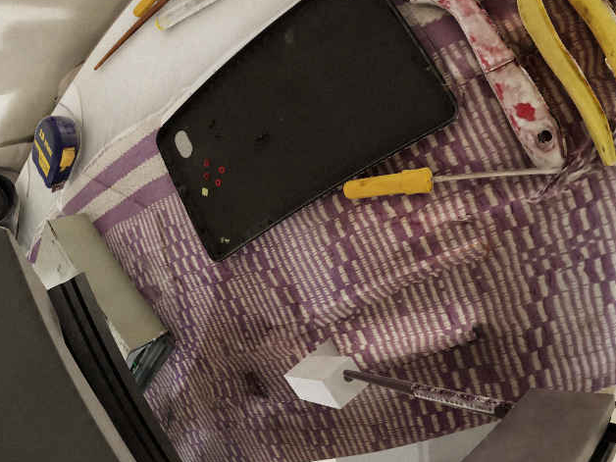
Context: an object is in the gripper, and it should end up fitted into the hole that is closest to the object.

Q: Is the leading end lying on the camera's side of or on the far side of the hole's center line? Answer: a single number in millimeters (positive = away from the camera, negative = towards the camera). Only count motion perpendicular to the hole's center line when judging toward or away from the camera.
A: -8.2
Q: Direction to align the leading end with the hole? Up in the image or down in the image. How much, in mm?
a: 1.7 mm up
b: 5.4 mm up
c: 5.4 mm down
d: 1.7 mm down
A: d
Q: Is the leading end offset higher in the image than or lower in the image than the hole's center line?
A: higher
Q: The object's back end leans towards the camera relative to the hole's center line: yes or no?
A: no
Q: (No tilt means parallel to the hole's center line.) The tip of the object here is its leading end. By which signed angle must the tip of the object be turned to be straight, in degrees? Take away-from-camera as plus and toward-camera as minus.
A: +4°
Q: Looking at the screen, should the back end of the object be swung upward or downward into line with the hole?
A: upward
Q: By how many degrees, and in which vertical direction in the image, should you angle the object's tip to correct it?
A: 5° down
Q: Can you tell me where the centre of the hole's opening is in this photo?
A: (349, 376)
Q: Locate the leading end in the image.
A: (344, 372)
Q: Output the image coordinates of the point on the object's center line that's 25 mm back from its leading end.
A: (374, 379)
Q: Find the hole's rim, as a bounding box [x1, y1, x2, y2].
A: [344, 370, 353, 381]
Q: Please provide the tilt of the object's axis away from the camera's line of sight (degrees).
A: 32
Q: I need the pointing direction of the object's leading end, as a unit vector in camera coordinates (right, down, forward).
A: [-0.53, -0.04, 0.85]
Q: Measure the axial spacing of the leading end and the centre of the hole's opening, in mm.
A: 10.8
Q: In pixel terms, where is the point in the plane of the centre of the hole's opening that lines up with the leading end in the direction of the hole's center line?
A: (335, 371)
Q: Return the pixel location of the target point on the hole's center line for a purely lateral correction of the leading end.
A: (359, 377)
